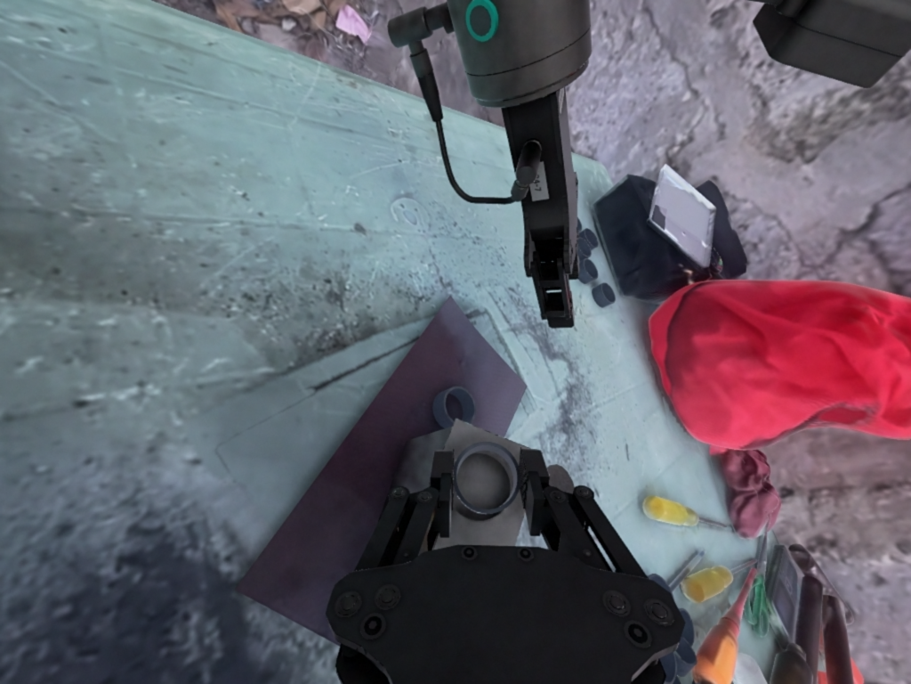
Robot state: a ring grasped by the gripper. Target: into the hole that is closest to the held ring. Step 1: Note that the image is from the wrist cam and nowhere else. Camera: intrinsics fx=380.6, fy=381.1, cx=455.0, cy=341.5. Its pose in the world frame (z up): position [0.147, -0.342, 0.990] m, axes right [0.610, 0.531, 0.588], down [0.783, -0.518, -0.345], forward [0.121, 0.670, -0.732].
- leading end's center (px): (485, 479)
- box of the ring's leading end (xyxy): [453, 447, 516, 514]
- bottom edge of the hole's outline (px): (479, 521)
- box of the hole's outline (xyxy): [446, 450, 512, 521]
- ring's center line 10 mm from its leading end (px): (486, 477)
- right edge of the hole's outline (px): (512, 484)
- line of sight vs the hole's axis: 5°
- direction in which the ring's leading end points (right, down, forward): [0.03, 0.42, 0.91]
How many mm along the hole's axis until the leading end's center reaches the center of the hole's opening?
Hard to tell from nearly end-on: about 0 to 13 mm. A side view would settle it.
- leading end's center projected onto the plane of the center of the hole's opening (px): (484, 481)
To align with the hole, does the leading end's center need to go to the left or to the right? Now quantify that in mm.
2.6 mm left
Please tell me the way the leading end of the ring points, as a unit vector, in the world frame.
[0.46, 0.40, -0.79]
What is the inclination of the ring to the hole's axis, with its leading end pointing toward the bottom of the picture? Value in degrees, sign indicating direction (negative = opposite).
0
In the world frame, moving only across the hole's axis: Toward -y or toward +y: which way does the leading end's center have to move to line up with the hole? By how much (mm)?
2.4 mm -y
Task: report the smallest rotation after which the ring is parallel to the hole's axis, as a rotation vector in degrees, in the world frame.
[0, 0, 0]
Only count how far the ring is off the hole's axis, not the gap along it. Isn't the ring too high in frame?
Yes
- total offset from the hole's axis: 2.9 mm
